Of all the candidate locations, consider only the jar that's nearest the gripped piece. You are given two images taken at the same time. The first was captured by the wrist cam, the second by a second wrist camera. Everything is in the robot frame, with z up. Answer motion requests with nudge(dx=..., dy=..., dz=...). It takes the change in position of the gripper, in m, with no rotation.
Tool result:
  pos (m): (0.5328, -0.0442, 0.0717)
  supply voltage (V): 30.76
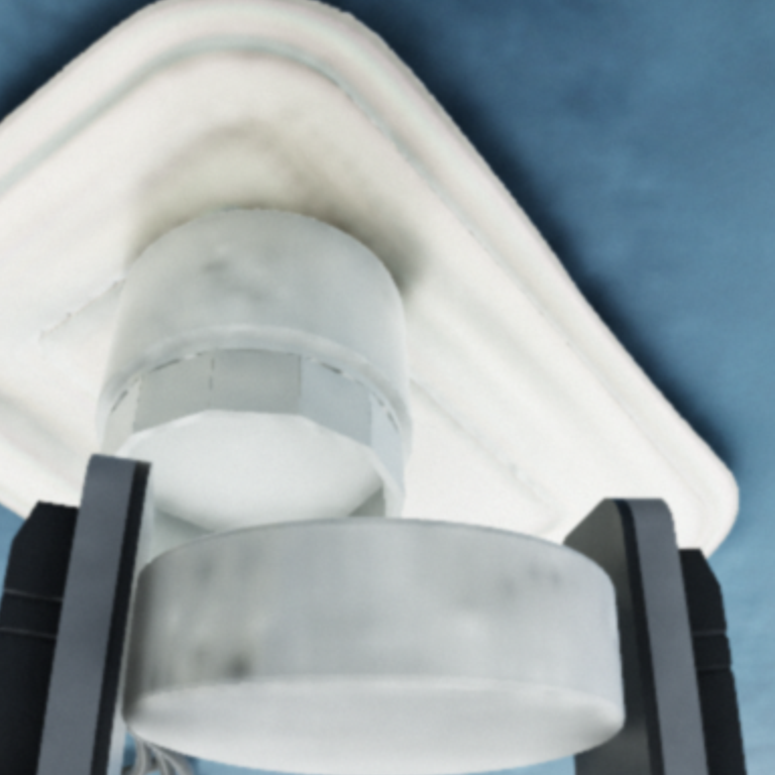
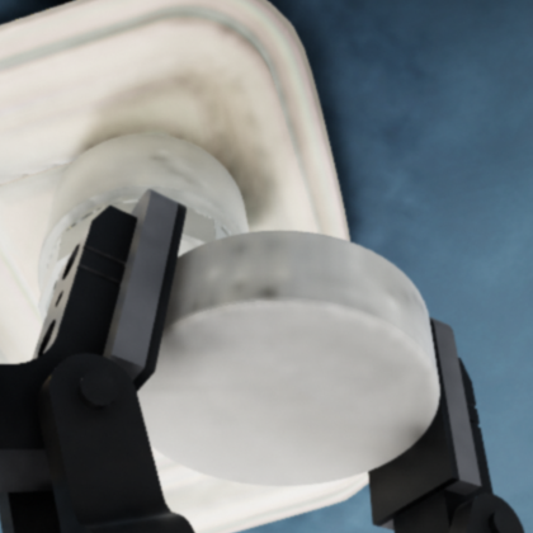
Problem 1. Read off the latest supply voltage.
30.76 V

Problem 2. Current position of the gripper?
(0.5328, -0.0442, 0.0717)
